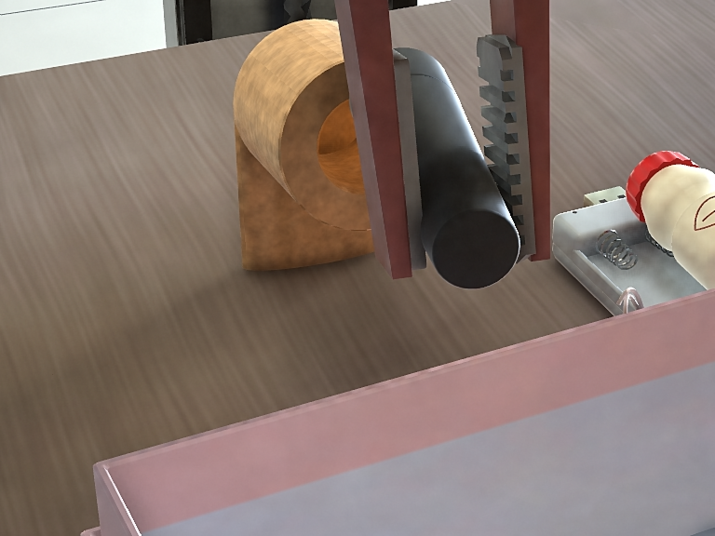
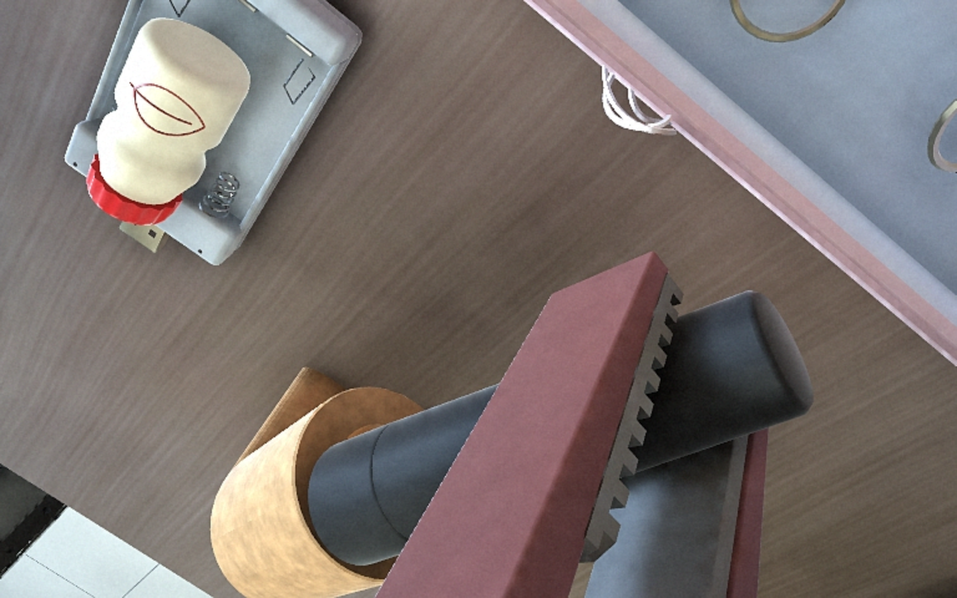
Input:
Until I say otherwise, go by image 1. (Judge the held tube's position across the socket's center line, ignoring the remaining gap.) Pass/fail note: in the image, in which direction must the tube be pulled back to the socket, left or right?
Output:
Left
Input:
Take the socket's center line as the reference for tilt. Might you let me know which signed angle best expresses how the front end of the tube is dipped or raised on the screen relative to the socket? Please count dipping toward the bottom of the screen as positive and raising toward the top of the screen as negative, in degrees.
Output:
-7°
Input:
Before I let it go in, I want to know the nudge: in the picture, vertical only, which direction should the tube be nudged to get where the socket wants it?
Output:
Down
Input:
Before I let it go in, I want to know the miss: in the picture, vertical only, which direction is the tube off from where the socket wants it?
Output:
Up
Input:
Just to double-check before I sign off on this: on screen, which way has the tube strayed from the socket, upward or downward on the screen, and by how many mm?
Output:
Upward, 13.6 mm
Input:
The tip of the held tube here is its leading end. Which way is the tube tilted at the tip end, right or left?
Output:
Right
